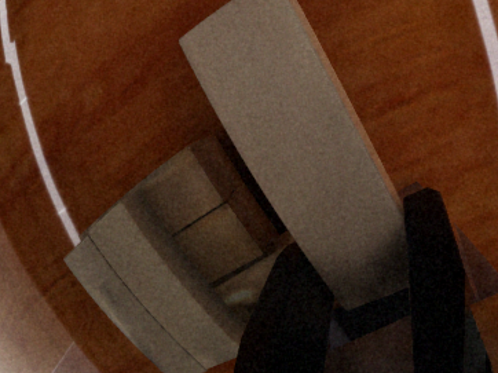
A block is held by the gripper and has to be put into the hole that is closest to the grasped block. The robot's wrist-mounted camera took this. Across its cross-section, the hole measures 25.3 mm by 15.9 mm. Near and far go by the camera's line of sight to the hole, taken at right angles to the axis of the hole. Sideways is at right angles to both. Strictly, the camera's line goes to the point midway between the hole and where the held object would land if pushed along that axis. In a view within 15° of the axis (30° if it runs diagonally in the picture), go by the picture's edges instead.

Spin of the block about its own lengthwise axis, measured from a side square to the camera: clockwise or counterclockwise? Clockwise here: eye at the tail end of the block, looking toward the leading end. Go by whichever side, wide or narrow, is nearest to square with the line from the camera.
clockwise
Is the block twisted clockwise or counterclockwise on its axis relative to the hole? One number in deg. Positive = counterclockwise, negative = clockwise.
-8
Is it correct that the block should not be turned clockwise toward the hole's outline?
Yes
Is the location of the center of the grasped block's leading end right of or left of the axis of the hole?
right
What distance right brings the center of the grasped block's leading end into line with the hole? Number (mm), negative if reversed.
-9
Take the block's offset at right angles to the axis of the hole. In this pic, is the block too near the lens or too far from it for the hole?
Too far
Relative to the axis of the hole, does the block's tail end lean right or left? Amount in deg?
1° left
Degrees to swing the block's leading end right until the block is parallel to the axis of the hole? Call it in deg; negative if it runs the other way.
-1
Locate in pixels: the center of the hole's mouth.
(369, 311)
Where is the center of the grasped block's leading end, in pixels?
(386, 278)
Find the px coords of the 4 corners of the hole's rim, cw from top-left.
(328, 312), (405, 275), (419, 310), (330, 350)
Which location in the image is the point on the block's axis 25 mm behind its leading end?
(340, 202)
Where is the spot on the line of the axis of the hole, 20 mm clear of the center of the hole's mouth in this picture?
(333, 256)
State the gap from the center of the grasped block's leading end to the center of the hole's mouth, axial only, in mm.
6
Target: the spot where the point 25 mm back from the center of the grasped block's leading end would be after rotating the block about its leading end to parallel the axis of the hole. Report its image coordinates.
(342, 201)
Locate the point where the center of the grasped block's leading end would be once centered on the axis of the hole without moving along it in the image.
(360, 298)
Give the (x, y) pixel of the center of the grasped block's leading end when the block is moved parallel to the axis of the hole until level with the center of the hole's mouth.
(395, 292)
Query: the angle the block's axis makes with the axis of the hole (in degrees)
1
